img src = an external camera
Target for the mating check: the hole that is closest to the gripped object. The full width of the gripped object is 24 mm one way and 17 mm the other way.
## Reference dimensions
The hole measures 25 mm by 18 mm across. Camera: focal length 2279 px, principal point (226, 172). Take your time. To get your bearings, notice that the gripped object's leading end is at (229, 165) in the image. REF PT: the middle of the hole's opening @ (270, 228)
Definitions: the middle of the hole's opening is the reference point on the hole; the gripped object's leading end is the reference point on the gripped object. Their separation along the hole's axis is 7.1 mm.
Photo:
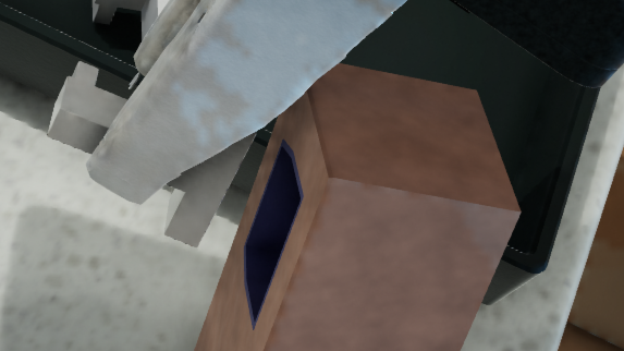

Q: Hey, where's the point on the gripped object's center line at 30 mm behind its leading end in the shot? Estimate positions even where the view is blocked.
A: (59, 96)
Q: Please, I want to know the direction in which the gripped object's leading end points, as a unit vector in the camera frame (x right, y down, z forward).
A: [0.91, 0.37, 0.16]
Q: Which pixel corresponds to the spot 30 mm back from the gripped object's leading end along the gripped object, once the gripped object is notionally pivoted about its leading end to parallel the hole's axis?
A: (51, 132)
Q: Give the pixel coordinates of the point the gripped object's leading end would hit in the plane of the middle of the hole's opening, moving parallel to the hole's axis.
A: (270, 173)
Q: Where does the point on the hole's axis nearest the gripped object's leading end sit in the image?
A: (228, 221)
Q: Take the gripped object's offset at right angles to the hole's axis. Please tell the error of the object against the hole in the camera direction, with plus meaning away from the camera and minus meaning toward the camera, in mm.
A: +6 mm
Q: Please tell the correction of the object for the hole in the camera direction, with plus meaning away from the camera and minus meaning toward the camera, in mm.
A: -6 mm
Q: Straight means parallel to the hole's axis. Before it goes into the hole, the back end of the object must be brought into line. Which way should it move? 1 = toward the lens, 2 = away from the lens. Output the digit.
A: 1
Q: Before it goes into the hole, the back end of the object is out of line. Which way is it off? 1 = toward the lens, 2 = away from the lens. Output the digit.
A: 2
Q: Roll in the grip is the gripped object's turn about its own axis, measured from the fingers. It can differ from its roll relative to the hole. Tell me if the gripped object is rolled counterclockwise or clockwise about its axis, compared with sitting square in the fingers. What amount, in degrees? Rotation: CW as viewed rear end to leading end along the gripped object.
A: Counterclockwise, 1°
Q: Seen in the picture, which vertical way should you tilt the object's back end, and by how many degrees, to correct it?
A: Down, 12°
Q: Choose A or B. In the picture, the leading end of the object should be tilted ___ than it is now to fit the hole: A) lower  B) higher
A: B
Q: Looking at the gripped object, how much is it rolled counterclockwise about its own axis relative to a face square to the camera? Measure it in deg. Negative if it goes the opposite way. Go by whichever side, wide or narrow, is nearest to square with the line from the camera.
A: -30
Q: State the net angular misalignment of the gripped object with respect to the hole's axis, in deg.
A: 13°
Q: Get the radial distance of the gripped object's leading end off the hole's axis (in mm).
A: 11 mm
